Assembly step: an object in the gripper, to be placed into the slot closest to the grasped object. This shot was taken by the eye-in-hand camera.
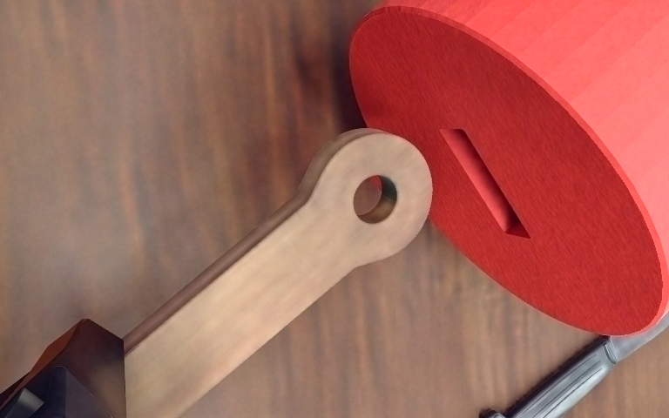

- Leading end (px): (416, 154)
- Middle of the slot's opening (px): (485, 184)
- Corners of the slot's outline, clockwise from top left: (438, 129), (463, 129), (531, 239), (504, 233)
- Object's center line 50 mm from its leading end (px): (216, 322)
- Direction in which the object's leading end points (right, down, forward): [0.76, -0.63, 0.18]
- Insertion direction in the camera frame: [0.74, -0.63, 0.24]

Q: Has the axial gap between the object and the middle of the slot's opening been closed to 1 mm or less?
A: No
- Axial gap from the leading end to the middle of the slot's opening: 6.8 mm
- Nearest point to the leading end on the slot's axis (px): (461, 205)
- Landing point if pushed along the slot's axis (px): (440, 133)

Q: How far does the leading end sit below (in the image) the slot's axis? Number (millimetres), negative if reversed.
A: -13.3

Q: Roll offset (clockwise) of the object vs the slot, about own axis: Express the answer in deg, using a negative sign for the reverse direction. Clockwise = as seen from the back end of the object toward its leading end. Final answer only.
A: 8

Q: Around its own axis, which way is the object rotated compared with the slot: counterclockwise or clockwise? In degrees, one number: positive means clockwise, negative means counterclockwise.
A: 8

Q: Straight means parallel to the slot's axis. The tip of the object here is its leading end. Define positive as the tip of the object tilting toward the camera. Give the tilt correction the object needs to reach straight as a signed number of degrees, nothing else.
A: -4

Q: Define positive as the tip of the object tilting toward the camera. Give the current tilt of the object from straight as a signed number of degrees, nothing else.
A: 4
